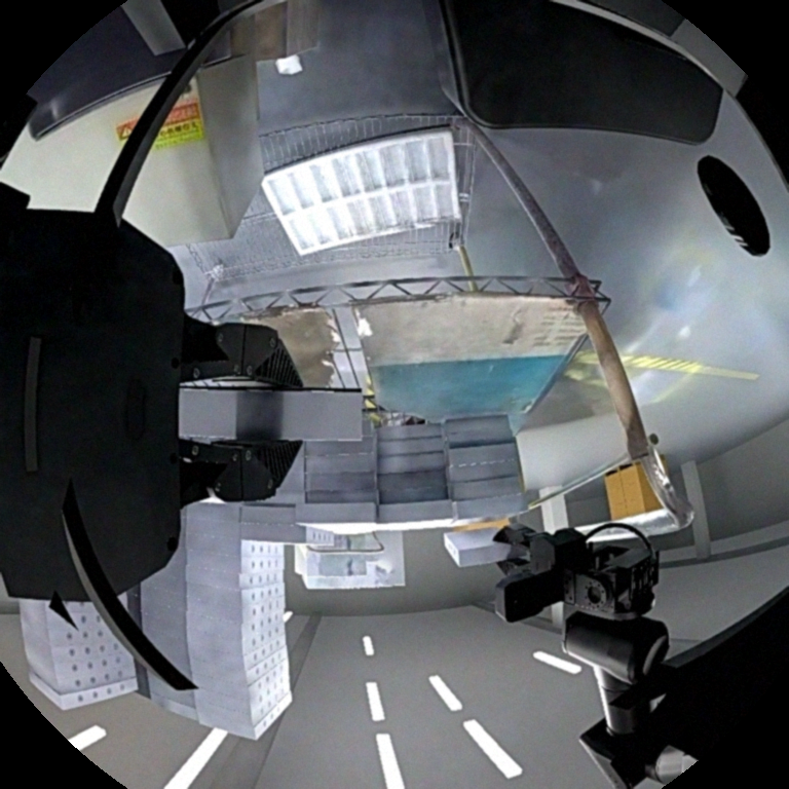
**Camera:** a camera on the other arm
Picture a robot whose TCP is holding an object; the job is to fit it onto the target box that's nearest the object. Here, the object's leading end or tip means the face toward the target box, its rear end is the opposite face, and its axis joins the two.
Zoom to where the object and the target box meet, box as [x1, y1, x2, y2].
[400, 450, 540, 590]
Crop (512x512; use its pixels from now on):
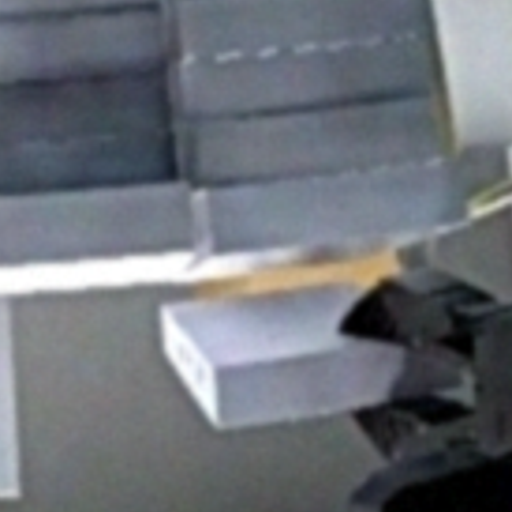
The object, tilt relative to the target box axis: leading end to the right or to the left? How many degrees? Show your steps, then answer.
Leading end at (291, 316)
20 mm back along its center line: (293, 354)
If it were straight, that would be at (294, 354)
The difference has a component of 0.7 px to the left
At about 1.94 px/mm, that's 0.7 / 1.94 = 0.4 mm
Its rear end leans asin(0.4 / 20) = 1° that way, so its leading end points to the right
Answer: 1° right
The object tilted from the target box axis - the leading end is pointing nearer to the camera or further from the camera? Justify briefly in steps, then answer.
If it were straight, the object would be seen about 89° from end-on
It's seen about 100° from end-on
Its rear end leans 100 - 89 = 11° further from the camera, so its leading end points nearer to the camera
Answer: nearer
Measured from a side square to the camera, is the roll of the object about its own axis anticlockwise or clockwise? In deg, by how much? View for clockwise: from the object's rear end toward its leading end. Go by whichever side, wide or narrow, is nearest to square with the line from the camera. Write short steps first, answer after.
Across its leading end, its midline runs from (183, 331) to (394, 299)
Square to the camera, that would run from (182, 327) to (399, 303)
So it's rolled about 12° clockwise
Answer: 12° clockwise
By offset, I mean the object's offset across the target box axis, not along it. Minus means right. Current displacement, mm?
8.1 mm
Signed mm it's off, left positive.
8.1 mm
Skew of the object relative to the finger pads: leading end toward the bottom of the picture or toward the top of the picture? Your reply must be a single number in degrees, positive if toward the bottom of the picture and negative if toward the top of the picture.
-90
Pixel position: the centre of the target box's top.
(301, 259)
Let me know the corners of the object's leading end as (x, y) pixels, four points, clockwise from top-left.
(161, 304), (346, 279), (459, 326), (213, 367)
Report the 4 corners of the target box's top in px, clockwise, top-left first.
(171, 282), (211, 256), (471, 222), (365, 260)
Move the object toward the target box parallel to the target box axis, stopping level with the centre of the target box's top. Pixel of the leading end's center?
(286, 264)
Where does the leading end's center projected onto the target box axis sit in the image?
(307, 314)
